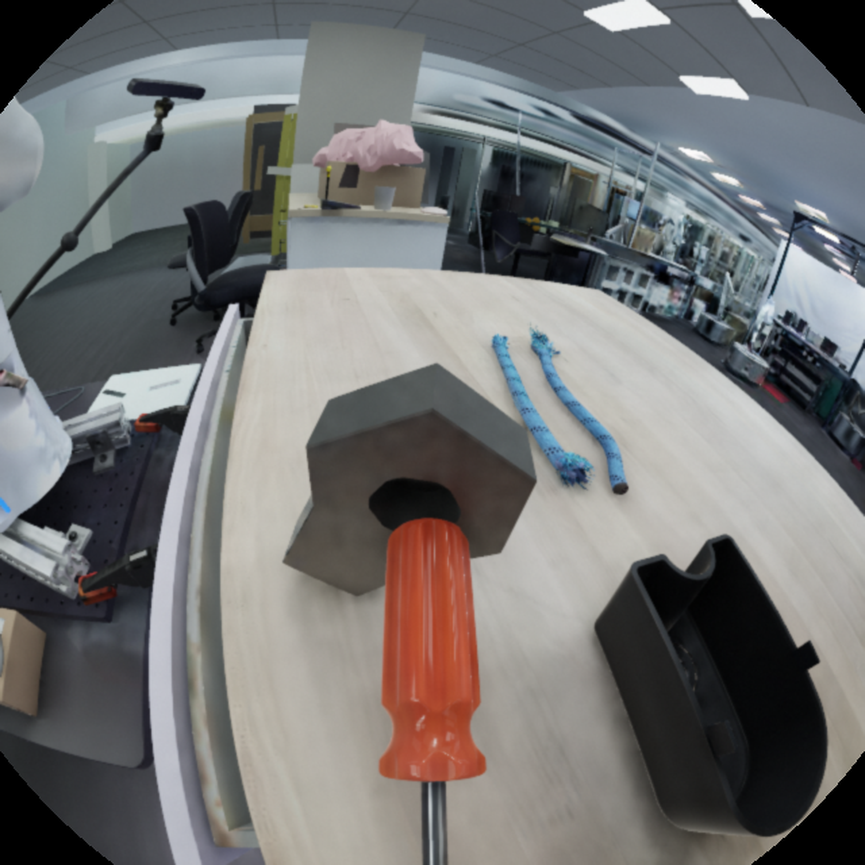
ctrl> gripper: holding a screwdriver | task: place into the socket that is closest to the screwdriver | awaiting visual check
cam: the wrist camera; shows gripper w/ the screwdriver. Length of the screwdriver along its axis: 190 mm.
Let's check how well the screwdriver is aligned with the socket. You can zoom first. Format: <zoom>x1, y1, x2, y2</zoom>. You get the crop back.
<zoom>160, 340, 600, 780</zoom>
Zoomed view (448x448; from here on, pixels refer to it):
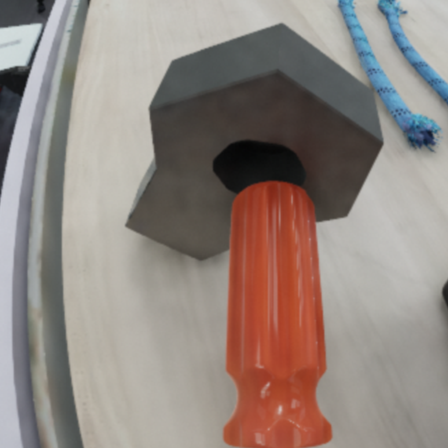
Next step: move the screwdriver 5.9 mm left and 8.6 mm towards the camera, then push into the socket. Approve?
No. Tilt the screwdriver's back end 5 degrees left and 4 degrees towards the camera, pivoting on its leading end. Then make that move, and guide it straight in.
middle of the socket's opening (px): [259, 172]
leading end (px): [273, 197]
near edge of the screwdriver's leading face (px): [275, 177]
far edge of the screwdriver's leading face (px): [270, 214]
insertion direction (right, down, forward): [0.06, -0.62, 0.78]
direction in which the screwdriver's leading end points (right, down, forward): [-0.02, -0.68, 0.73]
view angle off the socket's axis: 51 degrees
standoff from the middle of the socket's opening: 4.1 mm
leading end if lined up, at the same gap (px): [258, 181]
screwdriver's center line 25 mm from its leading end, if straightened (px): [267, 258]
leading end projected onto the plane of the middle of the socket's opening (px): [273, 188]
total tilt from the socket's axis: 6 degrees
